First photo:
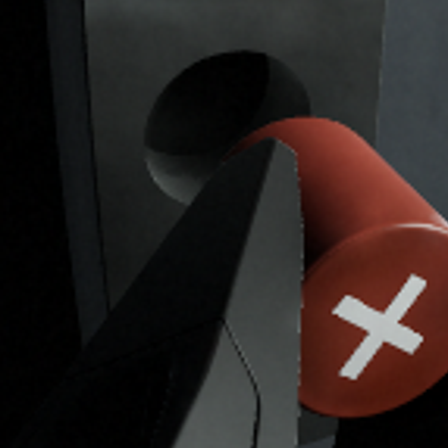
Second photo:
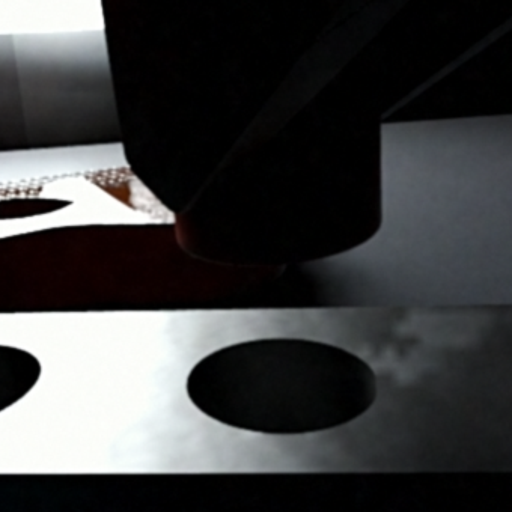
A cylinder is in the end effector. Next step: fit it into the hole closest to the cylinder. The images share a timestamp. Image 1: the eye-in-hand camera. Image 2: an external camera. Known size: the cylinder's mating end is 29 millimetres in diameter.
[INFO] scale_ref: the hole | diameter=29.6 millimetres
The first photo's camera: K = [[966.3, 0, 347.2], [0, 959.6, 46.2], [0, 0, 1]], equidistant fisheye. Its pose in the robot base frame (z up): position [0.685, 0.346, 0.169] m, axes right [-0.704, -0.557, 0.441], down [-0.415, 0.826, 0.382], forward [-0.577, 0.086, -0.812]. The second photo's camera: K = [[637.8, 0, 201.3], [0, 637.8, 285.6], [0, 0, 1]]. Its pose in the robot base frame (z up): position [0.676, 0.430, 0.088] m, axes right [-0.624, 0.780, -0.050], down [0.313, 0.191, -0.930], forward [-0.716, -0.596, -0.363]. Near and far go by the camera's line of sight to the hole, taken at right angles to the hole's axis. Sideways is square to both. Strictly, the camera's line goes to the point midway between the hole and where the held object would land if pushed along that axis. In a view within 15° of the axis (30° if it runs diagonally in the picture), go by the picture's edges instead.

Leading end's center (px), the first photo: [290, 205]
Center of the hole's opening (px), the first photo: [229, 133]
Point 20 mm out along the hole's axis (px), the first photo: [276, 194]
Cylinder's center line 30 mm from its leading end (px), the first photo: [382, 317]
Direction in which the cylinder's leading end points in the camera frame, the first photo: [-0.42, -0.32, 0.85]
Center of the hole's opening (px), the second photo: [280, 379]
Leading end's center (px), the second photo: [277, 231]
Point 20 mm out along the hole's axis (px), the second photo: [279, 258]
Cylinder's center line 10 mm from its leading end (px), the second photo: [272, 162]
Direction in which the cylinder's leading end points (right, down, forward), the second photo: [0.12, 0.92, 0.38]
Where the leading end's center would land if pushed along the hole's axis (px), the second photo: [278, 377]
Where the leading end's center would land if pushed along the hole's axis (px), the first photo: [233, 131]

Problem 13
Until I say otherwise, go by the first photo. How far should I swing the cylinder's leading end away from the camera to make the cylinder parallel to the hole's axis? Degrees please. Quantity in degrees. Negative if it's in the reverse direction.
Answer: -4

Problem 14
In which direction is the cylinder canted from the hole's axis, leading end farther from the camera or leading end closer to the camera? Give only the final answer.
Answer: Farther
